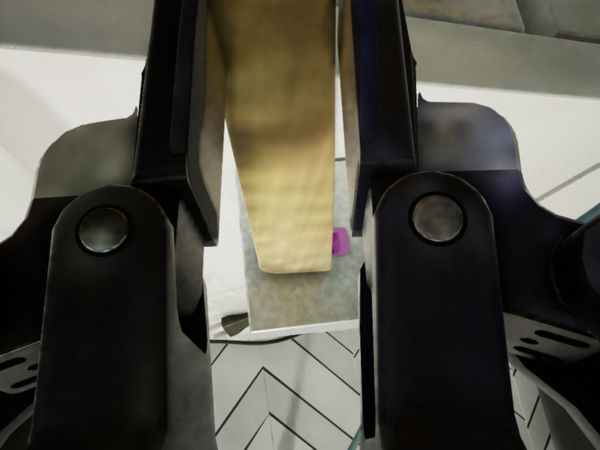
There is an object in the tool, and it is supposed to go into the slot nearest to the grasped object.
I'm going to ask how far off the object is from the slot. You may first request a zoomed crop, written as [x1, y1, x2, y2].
[170, 160, 350, 340]
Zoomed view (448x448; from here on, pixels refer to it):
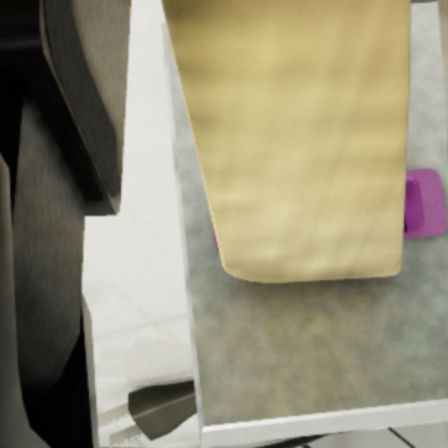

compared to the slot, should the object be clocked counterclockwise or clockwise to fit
counterclockwise

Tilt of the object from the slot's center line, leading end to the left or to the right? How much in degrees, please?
5° right

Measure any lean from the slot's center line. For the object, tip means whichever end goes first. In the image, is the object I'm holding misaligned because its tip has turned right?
Yes

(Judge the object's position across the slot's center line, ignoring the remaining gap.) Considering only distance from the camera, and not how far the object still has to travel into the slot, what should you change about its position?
Move it farther from the camera

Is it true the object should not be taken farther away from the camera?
No

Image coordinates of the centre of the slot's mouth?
[329, 211]

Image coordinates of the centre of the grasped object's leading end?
[310, 264]

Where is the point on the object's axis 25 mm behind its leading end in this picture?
[309, 220]

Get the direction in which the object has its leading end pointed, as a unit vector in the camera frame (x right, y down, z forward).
[0.00, 0.33, 0.94]

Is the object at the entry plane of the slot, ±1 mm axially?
yes

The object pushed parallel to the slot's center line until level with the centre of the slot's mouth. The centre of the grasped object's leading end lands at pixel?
[310, 265]

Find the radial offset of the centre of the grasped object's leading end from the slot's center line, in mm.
10
